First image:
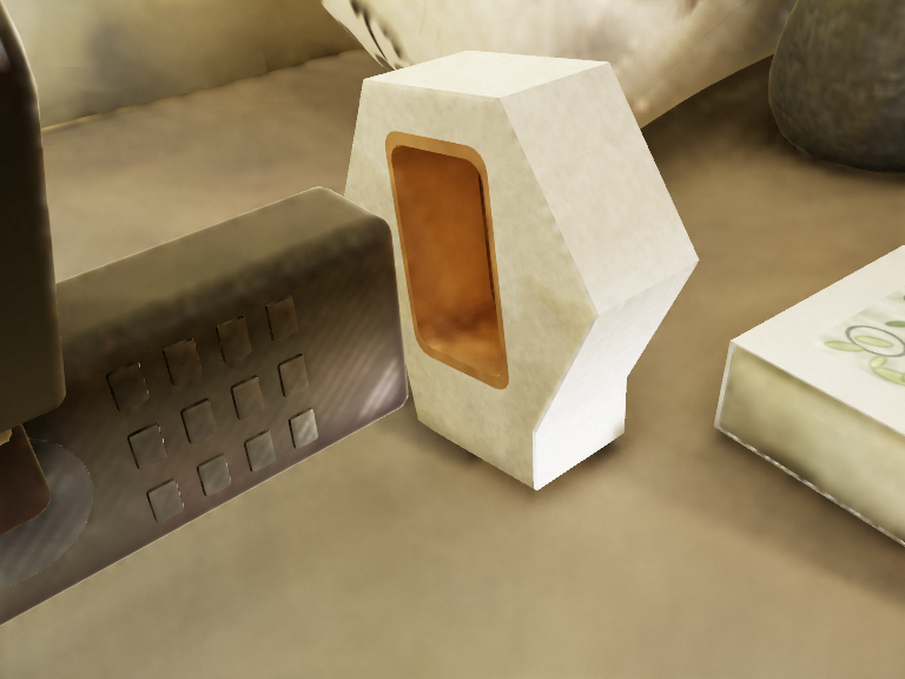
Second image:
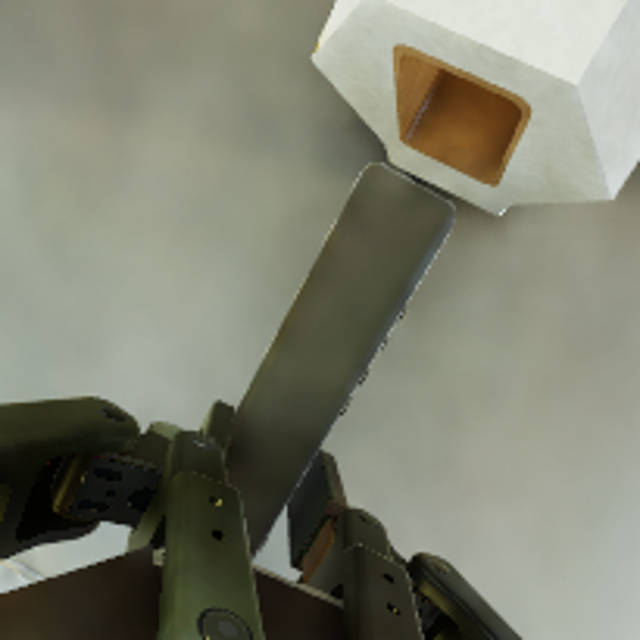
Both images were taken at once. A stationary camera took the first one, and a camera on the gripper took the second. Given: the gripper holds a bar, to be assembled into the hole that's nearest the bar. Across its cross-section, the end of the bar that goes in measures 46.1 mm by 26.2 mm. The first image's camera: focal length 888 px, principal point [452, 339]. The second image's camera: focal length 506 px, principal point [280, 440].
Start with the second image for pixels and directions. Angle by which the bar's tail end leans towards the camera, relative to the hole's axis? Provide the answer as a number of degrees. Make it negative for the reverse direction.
-1.5
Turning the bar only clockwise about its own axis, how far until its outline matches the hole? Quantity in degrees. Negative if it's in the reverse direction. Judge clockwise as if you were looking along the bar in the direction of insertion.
-7.9
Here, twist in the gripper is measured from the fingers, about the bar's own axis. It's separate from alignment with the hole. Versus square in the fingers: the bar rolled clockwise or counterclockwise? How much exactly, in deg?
counterclockwise, 12.1°
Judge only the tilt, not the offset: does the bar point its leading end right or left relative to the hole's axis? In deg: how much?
right, 0.8°
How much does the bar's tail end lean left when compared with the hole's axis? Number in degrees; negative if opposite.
0.8
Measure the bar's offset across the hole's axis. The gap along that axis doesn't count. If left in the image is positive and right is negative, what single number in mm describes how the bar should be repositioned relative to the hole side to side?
-1.1 mm
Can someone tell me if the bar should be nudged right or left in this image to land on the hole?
It should be nudged right.
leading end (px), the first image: [371, 294]
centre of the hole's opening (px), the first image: [446, 262]
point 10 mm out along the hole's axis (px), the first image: [411, 278]
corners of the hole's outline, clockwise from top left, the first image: [388, 142], [480, 162], [504, 382], [419, 342]
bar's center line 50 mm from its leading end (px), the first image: [150, 395]
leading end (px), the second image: [409, 199]
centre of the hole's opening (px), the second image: [453, 127]
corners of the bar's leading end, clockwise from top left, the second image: [373, 154], [462, 205], [435, 232], [369, 195]
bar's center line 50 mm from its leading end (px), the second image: [319, 358]
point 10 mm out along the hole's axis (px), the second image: [432, 164]
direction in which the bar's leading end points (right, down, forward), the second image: [0.47, -0.83, -0.29]
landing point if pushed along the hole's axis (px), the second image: [449, 126]
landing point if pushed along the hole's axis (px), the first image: [443, 263]
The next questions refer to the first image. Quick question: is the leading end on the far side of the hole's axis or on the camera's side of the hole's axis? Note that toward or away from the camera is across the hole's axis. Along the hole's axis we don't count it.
far side
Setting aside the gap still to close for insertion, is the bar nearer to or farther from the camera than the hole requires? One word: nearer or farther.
farther
